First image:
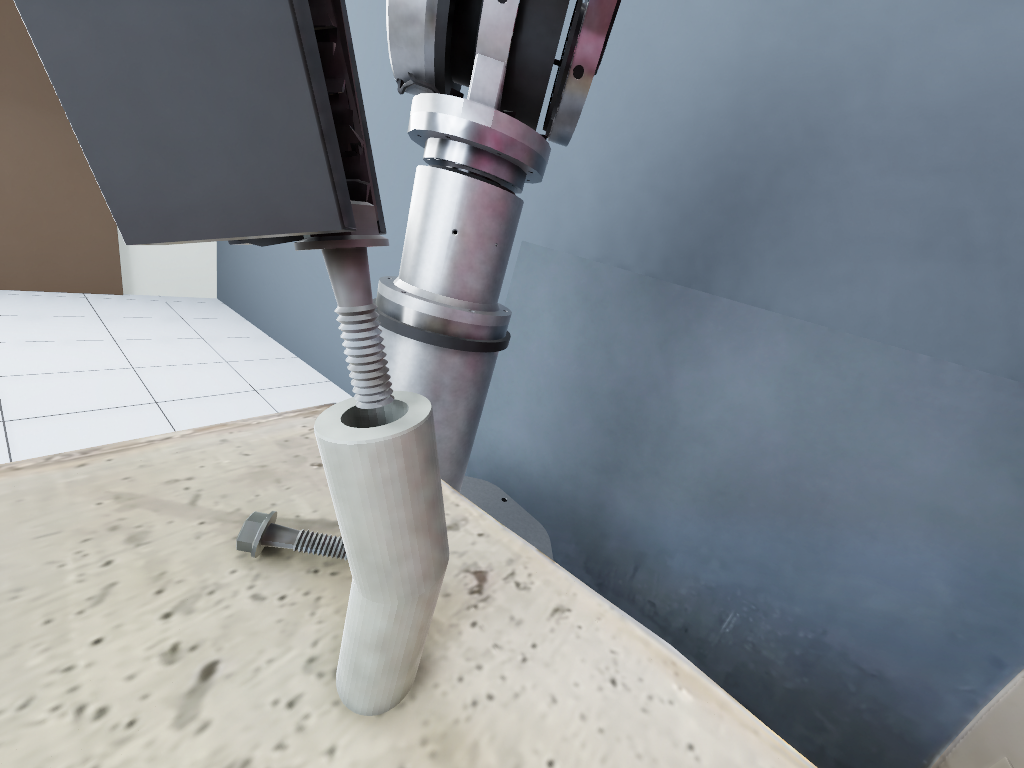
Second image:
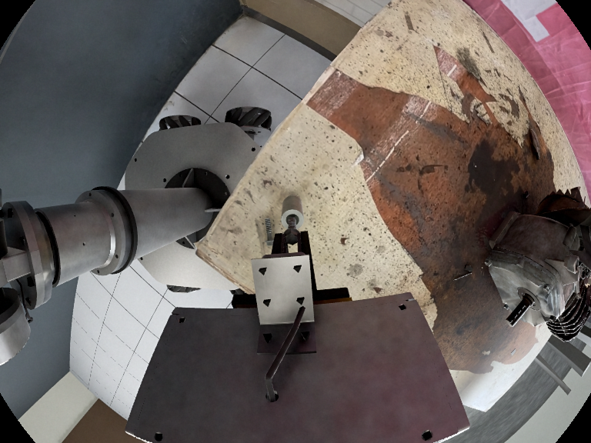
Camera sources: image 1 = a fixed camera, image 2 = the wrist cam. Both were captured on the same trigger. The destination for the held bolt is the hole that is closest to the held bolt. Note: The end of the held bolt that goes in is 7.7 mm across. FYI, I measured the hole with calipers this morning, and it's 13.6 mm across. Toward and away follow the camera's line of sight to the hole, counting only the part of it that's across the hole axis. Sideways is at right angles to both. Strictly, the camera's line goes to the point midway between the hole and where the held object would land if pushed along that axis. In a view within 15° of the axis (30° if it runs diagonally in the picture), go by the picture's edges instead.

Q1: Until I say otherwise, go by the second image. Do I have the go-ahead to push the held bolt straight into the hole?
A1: Yes. It's lined up and straight, so slide it straight in.
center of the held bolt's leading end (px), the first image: (375, 400)
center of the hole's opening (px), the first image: (375, 412)
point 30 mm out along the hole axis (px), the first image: (348, 263)
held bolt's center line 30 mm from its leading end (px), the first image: (344, 248)
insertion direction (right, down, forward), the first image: [0.02, 0.93, 0.38]
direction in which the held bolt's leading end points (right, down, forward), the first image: [0.05, 0.93, 0.37]
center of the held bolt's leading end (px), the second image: (292, 220)
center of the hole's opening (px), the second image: (292, 220)
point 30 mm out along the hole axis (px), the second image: (292, 233)
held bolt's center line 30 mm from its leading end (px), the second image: (291, 235)
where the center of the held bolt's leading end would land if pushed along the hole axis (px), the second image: (292, 219)
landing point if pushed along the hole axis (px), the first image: (377, 411)
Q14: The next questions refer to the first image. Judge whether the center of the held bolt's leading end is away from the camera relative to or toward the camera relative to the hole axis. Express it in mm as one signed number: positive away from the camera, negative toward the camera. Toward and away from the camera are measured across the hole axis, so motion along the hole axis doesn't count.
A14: 0
